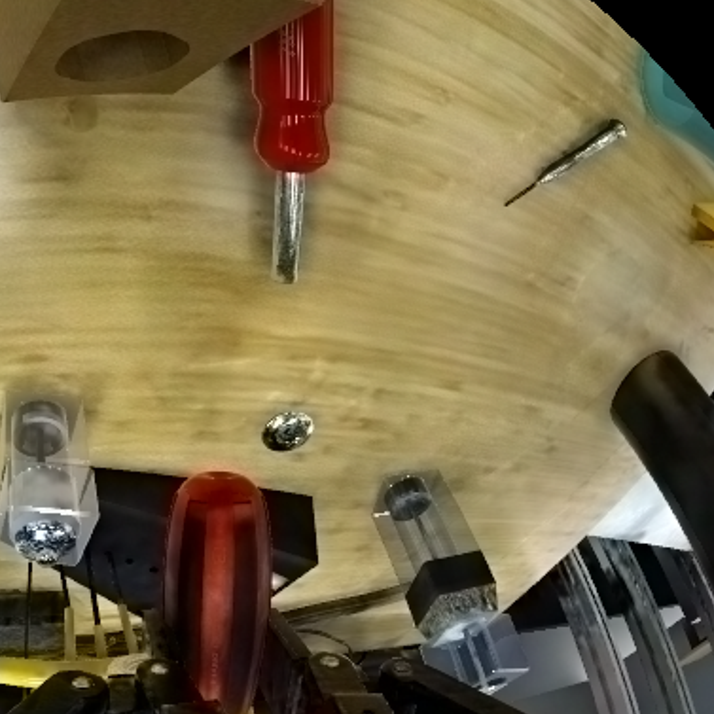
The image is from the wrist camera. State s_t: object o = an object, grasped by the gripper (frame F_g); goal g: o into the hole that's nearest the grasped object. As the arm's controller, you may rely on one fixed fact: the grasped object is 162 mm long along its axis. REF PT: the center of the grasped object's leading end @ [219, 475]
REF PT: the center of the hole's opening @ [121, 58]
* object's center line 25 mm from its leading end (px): [218, 563]
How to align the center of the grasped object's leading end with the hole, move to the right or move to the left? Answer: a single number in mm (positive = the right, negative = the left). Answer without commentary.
-5.3
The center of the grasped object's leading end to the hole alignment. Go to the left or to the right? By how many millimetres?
5.3 mm left
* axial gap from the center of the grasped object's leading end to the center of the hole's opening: 111.3 mm
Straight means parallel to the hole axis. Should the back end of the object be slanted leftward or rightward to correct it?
It should be slanted rightward.
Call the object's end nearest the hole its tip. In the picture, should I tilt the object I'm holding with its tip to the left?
Yes
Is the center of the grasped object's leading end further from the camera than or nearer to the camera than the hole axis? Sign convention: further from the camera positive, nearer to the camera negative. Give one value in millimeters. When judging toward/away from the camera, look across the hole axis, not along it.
1.7
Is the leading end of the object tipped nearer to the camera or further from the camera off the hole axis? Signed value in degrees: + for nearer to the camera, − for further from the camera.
-9
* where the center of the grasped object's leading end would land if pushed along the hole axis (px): [145, 56]
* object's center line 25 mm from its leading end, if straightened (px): [226, 557]
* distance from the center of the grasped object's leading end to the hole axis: 5.6 mm
